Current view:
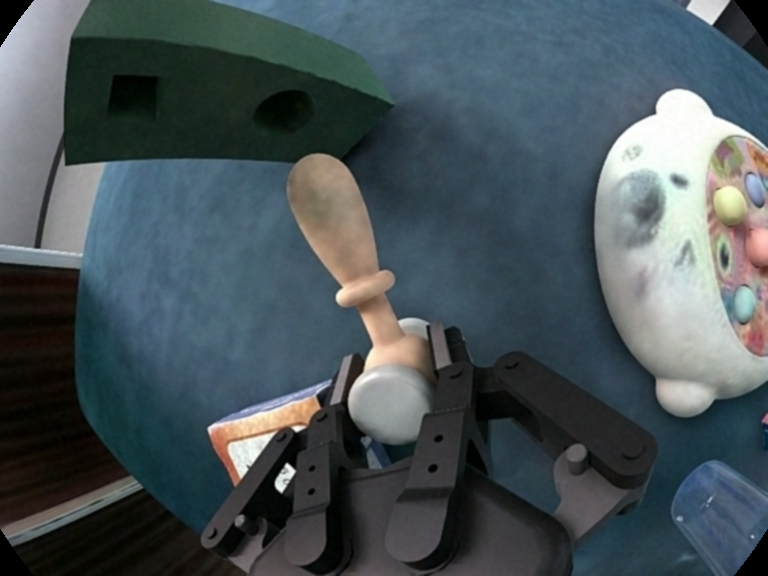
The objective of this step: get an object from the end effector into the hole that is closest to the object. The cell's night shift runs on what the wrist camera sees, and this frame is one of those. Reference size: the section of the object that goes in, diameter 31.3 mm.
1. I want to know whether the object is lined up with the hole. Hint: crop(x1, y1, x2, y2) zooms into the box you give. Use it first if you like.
crop(90, 0, 510, 420)
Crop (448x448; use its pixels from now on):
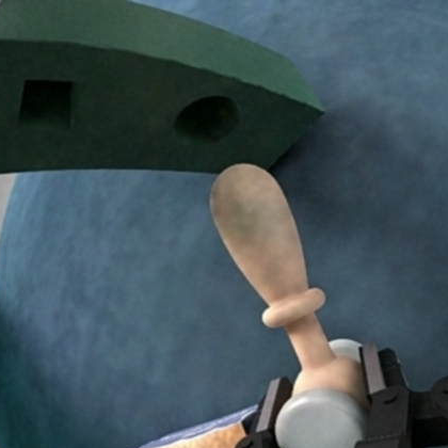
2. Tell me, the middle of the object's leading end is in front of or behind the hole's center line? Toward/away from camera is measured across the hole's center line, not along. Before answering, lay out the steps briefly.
Leading end at [231, 168], hole at [207, 122]
Gap along the axis ≈ 28.1 mm
Pushed straight in, it lands at [213, 125]
Its miss has a component of 5.7 px away from the viewer
Scale that way ≈ 1.37 px/mm
Offset = 5.7 / 1.37 = 4.2 mm
=> Behind
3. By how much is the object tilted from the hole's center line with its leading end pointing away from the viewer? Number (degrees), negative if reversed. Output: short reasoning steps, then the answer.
If it were straight, the object would be seen about 56° from end-on
It's seen about 68° from end-on
Its back end leans 68 - 56 = 12° away from the viewer, so its leading end points toward the viewer
=> -12
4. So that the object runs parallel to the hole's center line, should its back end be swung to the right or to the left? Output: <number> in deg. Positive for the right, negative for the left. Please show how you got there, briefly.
Leading end at [231, 168]
50 mm back along its center line: [277, 272]
If it were straight, that would be at [274, 268]
The difference has a component of 1.2 px to the right
At about 2.5 px/mm, that's 1.2 / 2.5 = 0.5 mm
Its back end leans asin(0.5 / 50) = 1° that way, so its leading end points to the left
=> -1
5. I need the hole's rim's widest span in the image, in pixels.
71 px
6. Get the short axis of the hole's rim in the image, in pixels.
46 px
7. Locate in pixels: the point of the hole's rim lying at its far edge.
[215, 142]
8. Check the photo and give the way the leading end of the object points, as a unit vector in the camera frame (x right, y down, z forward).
[-0.41, -0.91, -0.09]
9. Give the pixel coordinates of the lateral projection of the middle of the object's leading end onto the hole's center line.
[224, 165]
